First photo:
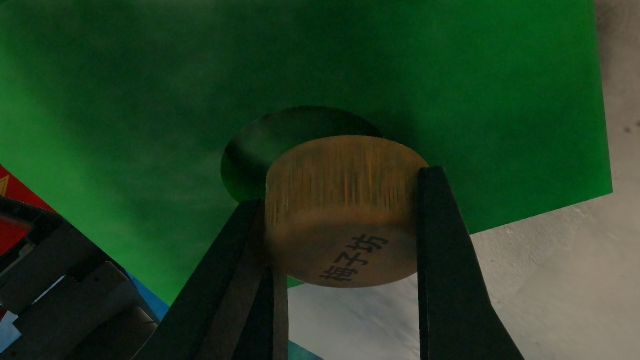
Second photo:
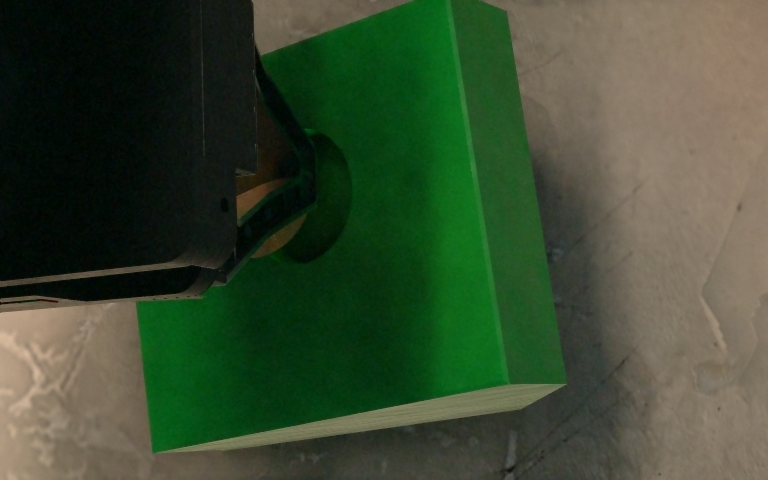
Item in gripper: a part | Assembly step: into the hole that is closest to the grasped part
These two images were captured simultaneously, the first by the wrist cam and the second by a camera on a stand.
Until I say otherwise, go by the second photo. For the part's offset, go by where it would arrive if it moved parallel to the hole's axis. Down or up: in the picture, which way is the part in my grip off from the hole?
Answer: down
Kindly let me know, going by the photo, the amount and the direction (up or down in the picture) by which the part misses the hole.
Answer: Down, 1.5 mm
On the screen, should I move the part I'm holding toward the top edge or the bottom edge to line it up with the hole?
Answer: top
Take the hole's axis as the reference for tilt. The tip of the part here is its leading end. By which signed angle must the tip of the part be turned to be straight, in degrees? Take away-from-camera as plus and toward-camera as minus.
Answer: -5°
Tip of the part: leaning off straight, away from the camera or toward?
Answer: Away
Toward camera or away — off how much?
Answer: 7.4 mm away from the camera.
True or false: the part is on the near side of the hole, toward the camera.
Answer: False
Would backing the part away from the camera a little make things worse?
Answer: Yes
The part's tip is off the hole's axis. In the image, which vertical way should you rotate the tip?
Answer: Up
